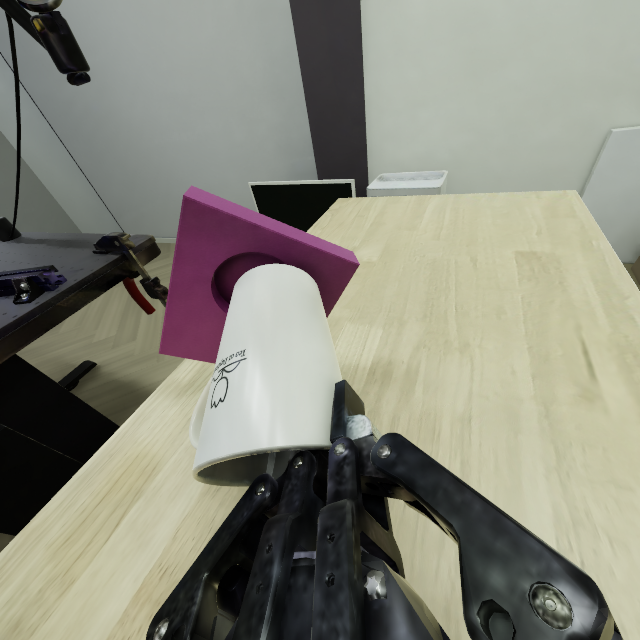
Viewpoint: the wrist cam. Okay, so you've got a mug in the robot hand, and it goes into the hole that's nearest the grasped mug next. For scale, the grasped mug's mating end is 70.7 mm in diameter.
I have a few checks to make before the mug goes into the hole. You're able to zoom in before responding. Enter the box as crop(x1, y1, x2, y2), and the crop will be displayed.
crop(130, 200, 450, 520)
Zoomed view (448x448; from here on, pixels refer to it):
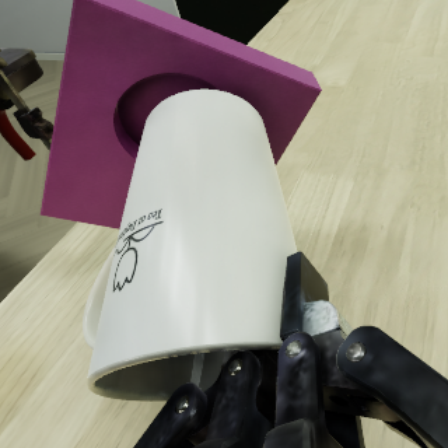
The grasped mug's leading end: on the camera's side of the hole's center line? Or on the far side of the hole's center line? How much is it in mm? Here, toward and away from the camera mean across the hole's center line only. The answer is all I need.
Camera's side, 4 mm
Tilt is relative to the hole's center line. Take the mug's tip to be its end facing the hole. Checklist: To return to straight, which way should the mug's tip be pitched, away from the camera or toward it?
The tip should be pitched 11° away from the camera.
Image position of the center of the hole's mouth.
[177, 128]
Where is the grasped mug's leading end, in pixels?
[206, 132]
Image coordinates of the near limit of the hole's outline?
[176, 72]
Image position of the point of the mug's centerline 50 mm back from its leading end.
[207, 204]
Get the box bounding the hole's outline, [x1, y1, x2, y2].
[113, 73, 236, 173]
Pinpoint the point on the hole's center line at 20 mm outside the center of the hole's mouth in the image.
[175, 148]
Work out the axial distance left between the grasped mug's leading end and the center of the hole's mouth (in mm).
9 mm
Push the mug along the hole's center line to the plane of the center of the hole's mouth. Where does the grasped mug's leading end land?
[206, 124]
